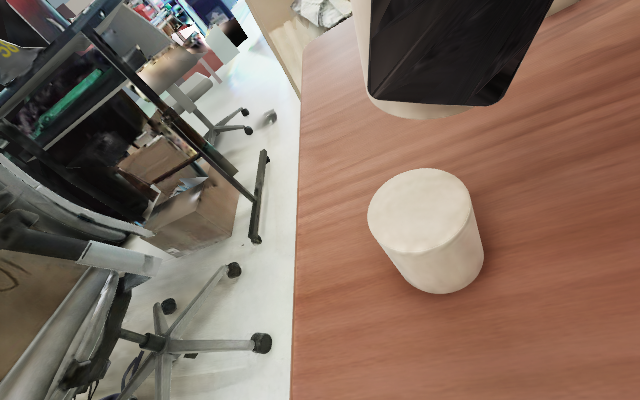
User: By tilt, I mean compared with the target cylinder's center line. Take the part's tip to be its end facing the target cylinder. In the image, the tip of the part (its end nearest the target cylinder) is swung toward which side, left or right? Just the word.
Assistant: left

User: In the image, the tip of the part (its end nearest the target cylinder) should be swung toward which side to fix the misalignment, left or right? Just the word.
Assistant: right

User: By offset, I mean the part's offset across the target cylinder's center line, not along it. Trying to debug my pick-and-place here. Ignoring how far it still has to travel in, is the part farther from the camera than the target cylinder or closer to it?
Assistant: Farther

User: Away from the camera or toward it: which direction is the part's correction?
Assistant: Toward the camera.

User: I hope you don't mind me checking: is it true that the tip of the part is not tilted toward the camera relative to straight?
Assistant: Yes

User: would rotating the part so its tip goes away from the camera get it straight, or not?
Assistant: no

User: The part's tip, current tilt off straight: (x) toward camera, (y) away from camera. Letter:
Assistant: y

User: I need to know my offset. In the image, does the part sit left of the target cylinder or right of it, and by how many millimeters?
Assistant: Right of it, 13.6 mm
